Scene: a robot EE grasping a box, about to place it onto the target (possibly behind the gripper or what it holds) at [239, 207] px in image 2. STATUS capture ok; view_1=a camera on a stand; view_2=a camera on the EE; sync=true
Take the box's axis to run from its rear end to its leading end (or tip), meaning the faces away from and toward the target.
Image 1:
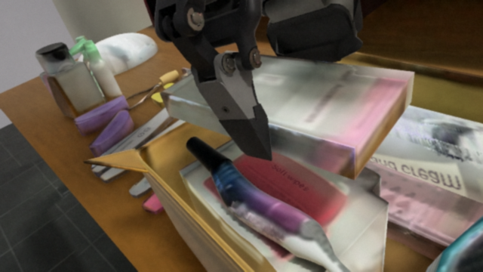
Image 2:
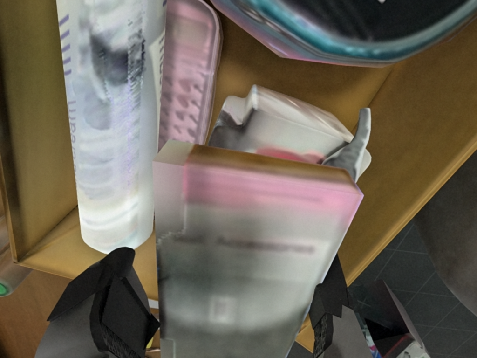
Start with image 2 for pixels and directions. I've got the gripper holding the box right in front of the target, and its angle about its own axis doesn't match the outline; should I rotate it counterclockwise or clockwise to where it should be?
Rotate it 13.0° clockwise.
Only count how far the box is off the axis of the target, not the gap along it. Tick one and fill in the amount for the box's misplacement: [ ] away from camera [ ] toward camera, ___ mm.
Away from camera, 3.9 mm
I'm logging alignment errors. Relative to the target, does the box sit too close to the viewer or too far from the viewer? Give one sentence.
It sits too far from the viewer.
